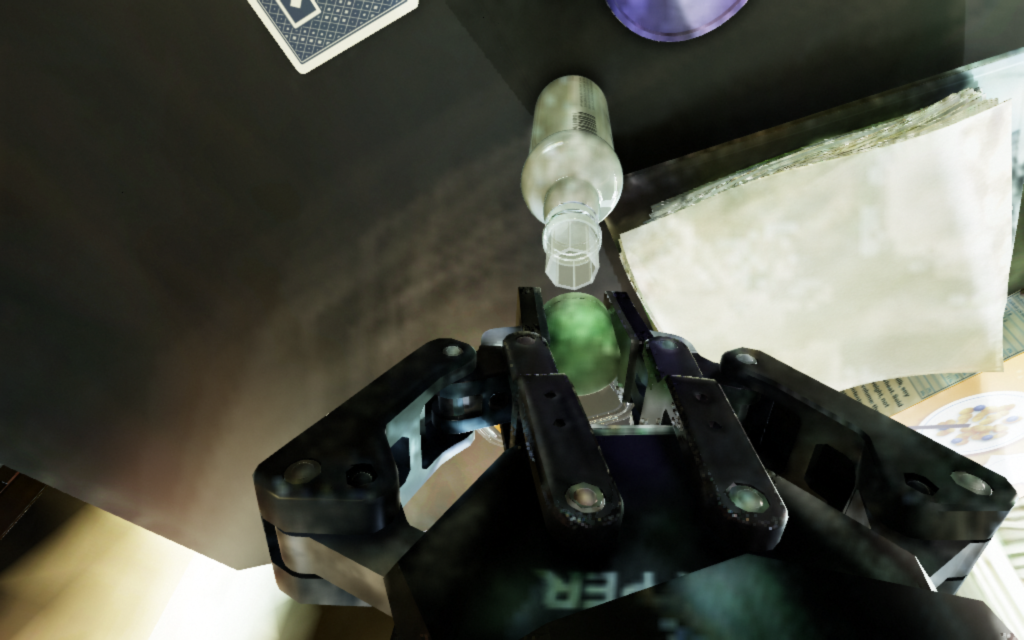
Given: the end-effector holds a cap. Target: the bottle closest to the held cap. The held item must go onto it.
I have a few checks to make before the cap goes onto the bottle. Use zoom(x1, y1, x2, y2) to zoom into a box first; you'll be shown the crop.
zoom(450, 180, 660, 390)
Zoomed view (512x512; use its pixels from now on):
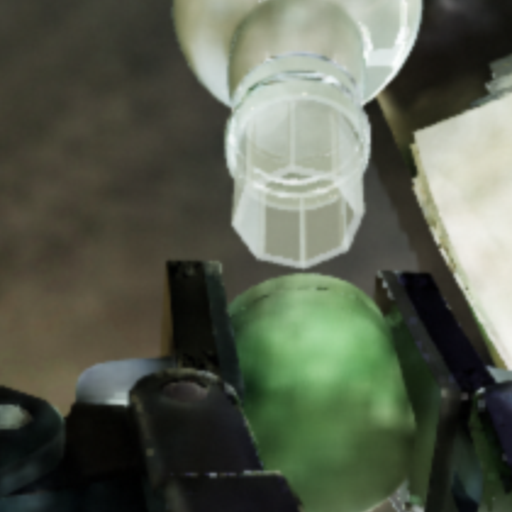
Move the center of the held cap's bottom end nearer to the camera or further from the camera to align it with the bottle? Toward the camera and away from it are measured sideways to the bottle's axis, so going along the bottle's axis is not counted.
Further
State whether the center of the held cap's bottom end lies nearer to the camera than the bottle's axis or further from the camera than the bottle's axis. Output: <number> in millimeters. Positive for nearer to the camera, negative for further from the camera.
2
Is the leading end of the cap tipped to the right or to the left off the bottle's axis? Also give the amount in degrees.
Left, 6°
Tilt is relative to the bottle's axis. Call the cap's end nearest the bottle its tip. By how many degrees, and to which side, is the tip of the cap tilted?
6° to the left
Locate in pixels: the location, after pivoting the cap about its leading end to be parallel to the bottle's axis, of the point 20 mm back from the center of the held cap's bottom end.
(298, 456)
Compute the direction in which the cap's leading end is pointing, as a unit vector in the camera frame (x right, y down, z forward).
[-0.02, -0.60, 0.80]
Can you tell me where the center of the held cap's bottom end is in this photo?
(297, 347)
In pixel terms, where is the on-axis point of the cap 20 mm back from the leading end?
(315, 443)
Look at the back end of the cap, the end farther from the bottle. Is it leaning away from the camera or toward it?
Toward it
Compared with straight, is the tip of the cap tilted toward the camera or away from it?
The tip is tilted 6° away from the camera.
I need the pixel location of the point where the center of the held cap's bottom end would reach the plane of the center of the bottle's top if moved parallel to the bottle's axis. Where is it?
(296, 210)
